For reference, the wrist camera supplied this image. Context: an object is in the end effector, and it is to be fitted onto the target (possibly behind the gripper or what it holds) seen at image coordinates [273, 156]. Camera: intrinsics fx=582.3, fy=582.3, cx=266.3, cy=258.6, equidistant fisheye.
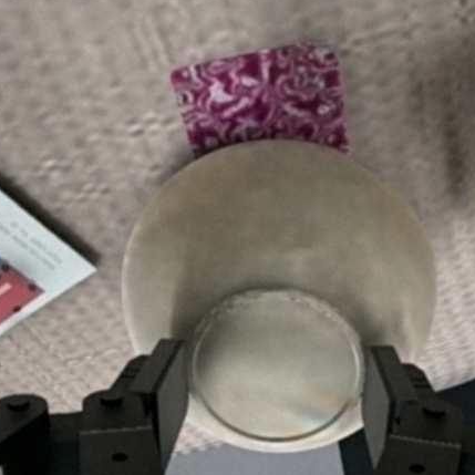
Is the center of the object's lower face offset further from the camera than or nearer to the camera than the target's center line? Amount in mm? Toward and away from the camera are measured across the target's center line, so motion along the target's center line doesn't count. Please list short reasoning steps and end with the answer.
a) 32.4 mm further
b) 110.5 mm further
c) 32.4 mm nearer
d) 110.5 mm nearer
Leading end at (279, 297), target at (273, 156)
Gap along the axis ≈ 42.5 mm
Pushed straight on, it lands at (268, 222)
Its miss has a component of 64.8 px further from the camera
Scale that way ≈ 2.0 px/mm
Offset = 64.8 / 2.0 = 32.4 mm
=> a
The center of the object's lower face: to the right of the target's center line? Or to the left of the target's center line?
Left
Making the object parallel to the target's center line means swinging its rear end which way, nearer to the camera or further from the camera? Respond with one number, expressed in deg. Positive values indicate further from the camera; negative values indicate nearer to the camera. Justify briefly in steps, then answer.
If it were straight, the object would be seen about 47° from end-on
It's seen about 20° from end-on
Its rear end leans 47 - 20 = 27° nearer to the camera, so its leading end points further from the camera
=> +27
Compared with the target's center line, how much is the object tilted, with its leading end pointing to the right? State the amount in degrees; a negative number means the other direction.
+3
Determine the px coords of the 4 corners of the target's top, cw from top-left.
(166, 71), (335, 36), (358, 227), (224, 253)
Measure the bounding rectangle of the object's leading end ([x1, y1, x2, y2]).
[122, 139, 437, 430]
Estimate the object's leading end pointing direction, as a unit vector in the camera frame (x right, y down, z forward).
[0.04, -0.29, 0.96]
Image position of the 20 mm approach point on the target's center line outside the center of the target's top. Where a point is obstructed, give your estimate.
(278, 187)
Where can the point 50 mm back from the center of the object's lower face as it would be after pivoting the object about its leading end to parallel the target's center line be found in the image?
(295, 415)
